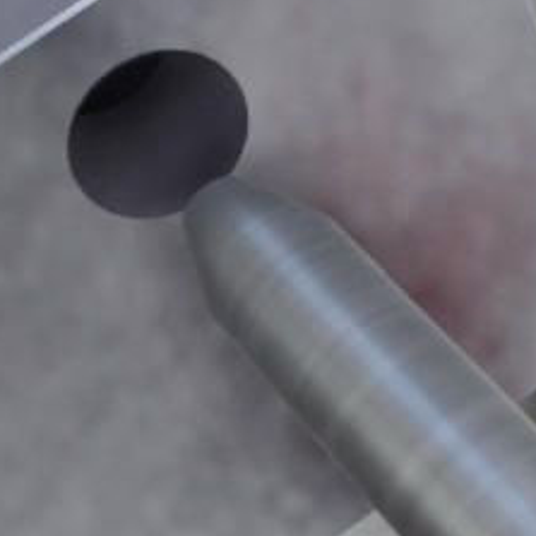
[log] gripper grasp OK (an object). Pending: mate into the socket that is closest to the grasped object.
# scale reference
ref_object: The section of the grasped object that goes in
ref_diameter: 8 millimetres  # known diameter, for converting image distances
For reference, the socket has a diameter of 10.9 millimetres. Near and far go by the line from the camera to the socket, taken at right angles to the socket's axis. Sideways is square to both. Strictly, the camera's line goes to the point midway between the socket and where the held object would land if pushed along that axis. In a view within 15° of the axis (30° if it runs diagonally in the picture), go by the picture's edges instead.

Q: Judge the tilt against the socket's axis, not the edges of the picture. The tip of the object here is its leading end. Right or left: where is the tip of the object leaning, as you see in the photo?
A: left

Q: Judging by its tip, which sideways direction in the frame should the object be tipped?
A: Right

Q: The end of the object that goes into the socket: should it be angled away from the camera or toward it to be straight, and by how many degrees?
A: Away from the camera, 11°
